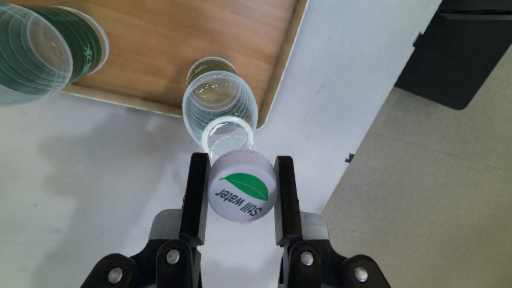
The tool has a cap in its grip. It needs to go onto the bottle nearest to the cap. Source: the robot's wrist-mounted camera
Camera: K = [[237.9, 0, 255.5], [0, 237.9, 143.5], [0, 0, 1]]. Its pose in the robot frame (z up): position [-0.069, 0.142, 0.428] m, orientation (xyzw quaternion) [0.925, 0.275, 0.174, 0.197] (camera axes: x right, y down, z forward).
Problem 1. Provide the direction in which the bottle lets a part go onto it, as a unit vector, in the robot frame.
[0.00, 0.00, -1.00]
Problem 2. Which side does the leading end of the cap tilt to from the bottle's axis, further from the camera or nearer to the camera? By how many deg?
6° further
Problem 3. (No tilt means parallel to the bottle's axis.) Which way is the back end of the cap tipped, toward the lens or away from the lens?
Toward the lens
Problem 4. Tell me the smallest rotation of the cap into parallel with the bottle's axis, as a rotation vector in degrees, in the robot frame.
[-2, 10, 0]
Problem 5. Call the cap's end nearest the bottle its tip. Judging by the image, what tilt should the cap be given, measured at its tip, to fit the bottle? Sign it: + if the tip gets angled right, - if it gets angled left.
-8°
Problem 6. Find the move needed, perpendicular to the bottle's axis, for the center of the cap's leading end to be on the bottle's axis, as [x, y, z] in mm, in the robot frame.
[-2.8, -0.7, 0.0]
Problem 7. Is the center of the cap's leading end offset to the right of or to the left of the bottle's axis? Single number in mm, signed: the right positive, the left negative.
2
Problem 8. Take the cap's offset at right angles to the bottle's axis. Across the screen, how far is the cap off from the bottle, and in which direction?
2 mm to the right
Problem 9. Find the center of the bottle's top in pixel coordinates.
[231, 153]
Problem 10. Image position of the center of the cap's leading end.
[242, 177]
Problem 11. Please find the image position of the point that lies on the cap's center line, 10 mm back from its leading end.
[242, 189]
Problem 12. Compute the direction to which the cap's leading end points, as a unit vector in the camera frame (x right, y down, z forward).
[-0.06, -0.40, 0.91]
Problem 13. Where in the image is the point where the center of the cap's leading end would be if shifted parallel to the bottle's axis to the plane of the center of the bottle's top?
[236, 155]
